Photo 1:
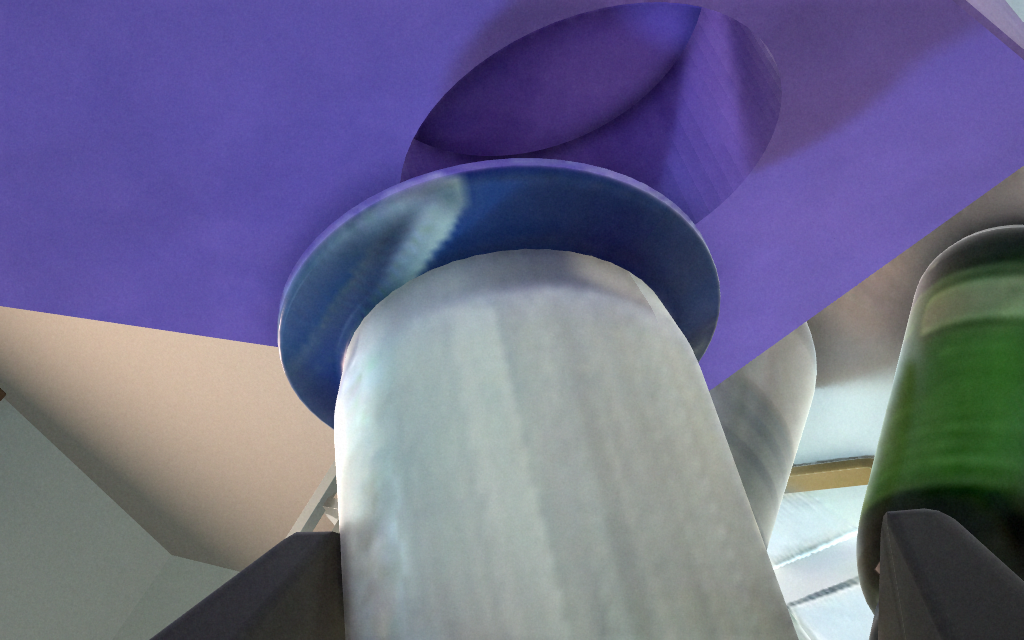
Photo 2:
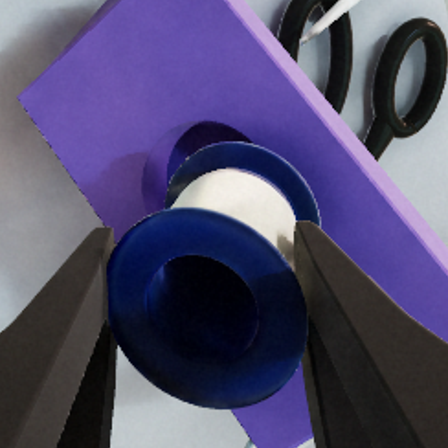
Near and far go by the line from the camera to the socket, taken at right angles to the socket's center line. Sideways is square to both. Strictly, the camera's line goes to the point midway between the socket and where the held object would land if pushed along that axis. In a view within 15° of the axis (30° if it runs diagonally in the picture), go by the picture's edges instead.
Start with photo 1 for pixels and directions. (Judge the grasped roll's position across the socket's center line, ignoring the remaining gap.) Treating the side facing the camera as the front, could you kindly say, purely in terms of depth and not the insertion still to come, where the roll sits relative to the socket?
In front of it
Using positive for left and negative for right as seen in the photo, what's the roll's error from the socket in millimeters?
+10.9 mm
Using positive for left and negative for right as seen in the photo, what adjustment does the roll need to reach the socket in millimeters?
-10.9 mm
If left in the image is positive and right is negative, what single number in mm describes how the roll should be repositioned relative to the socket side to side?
-10.9 mm
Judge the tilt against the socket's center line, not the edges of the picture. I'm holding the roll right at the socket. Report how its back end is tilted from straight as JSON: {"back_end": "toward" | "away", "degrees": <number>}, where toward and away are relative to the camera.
{"back_end": "toward", "degrees": 10}
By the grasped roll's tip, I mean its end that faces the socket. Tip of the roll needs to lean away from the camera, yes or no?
No
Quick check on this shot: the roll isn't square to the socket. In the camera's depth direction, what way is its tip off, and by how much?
Away from the camera, 10°
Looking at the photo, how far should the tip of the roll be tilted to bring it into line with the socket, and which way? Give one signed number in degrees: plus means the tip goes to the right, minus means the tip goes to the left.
-5°
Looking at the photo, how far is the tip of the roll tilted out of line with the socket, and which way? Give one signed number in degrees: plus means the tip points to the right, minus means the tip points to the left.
5°
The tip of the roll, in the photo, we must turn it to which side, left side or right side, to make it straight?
left
